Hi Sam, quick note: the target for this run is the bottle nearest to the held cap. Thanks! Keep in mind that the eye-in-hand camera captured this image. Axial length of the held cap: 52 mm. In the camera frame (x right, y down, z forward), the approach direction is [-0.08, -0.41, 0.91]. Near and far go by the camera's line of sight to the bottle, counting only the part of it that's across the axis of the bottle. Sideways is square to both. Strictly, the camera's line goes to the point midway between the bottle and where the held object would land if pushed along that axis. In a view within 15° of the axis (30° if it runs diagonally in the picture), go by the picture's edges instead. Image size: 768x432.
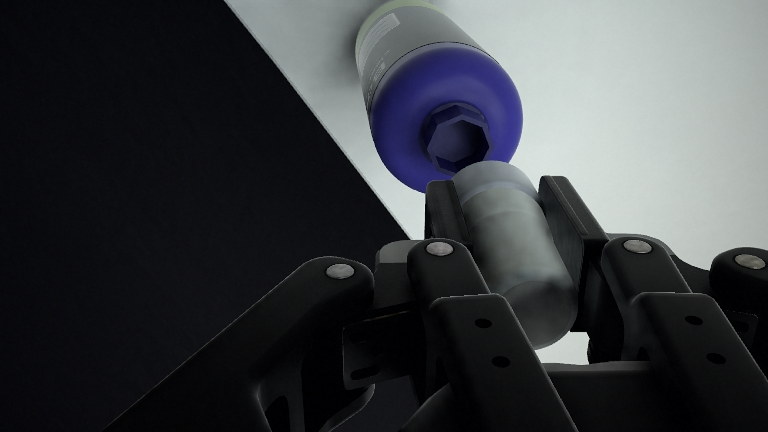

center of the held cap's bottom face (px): (487, 205)
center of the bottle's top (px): (460, 147)
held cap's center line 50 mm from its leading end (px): (530, 310)
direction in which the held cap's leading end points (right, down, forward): [-0.03, -0.42, 0.91]
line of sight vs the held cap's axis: 26°
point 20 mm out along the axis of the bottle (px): (474, 170)
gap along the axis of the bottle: 29.6 mm
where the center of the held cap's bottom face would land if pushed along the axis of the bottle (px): (466, 165)
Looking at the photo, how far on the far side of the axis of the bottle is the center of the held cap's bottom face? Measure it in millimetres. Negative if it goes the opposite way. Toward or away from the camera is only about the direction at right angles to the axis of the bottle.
6.0
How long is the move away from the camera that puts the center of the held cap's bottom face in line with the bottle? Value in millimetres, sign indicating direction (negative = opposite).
-6.0
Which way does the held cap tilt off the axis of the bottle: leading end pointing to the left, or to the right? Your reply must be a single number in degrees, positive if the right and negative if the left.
3
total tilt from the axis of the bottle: 3°
